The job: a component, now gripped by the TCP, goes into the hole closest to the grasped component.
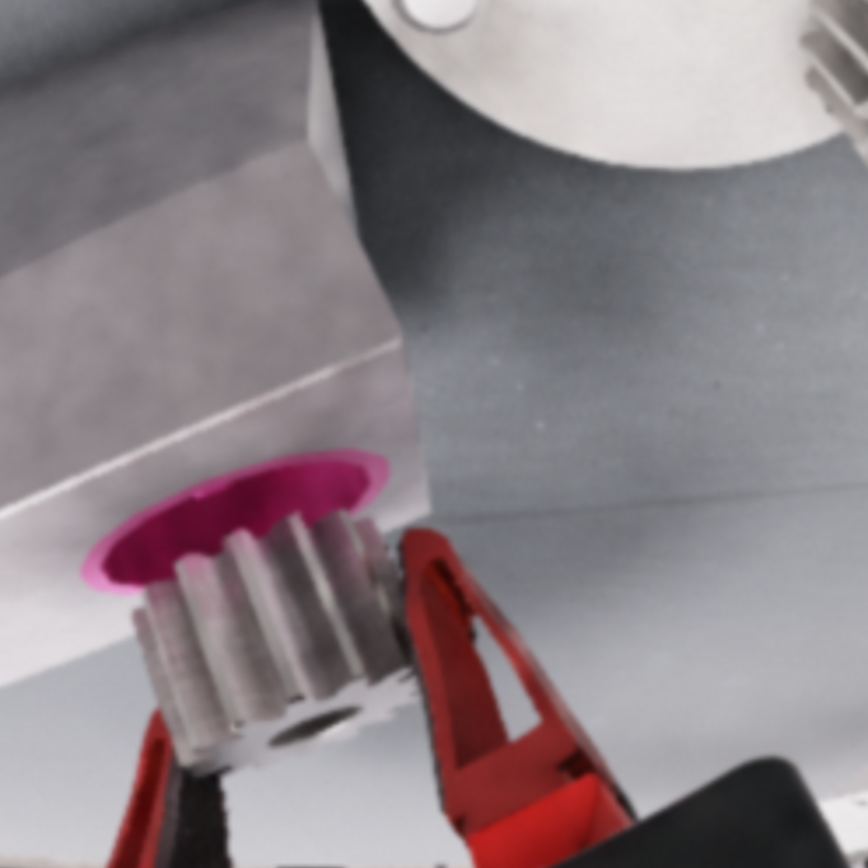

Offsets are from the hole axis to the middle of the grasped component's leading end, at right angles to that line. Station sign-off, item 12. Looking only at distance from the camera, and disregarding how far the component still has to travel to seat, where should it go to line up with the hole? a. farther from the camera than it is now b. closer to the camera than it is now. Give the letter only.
b

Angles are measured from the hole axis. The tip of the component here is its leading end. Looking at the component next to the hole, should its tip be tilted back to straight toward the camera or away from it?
Its tip should be tilted back toward the camera.

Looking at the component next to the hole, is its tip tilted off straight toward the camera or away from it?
Its tip is tilted off away from the camera.
